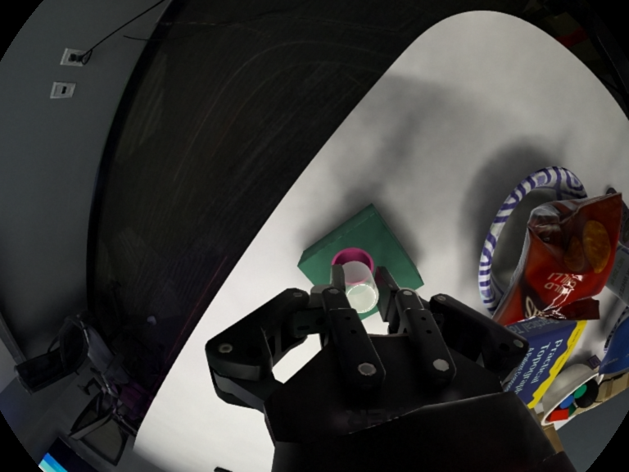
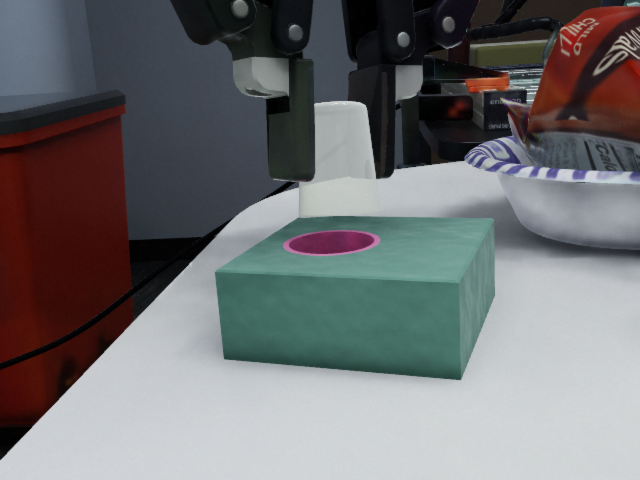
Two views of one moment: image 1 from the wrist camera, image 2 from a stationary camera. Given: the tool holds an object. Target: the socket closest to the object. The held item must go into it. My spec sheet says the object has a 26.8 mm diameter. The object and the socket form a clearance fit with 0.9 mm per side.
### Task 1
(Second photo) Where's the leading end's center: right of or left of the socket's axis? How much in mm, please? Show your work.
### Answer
Leading end at (339, 215), socket at (331, 242)
Gap along the axis ≈ 9.6 mm
Pushed straight in, it lands at (341, 243)
Its miss has a component of 9.6 px right
Scale that way ≈ 3.01 px/mm
Offset = 9.6 / 3.01 = 3.2 mm
=> 3.2 mm right
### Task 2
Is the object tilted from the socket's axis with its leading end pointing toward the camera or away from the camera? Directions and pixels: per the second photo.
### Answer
Toward
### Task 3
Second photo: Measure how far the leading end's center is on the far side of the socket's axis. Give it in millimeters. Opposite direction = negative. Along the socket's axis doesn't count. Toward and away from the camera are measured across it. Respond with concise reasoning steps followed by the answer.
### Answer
The second photo: leading end at (339, 215), socket at (331, 242)
The first photo: leading end at (353, 278), socket at (352, 267)
Let g be the gap along the axis, d the offset away from the second photo's camera, and s the offset to the right in the second photo
s ≈ 3.2 mm
In the second photo it looks 8.5 mm out along the axis: 0.97 g + 0.26 d = 8.5
In the first photo it looks 8.2 mm out along the axis: 0.47 g - 0.72 d + 0.51 s = 8.2
Solving: g = 9.5 mm, d = -2.9 mm
=> -2.9
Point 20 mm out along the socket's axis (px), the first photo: (352, 280)
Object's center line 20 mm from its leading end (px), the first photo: (357, 288)
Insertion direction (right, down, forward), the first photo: [0.14, -0.36, 0.92]
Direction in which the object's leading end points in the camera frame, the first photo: [0.02, -0.18, 0.98]
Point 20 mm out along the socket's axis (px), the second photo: (327, 183)
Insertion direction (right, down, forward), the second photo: [0.06, 0.97, 0.25]
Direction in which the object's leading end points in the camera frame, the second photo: [0.06, 1.00, 0.02]
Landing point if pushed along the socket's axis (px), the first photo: (353, 271)
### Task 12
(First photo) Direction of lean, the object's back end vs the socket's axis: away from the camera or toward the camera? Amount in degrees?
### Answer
11 deg toward
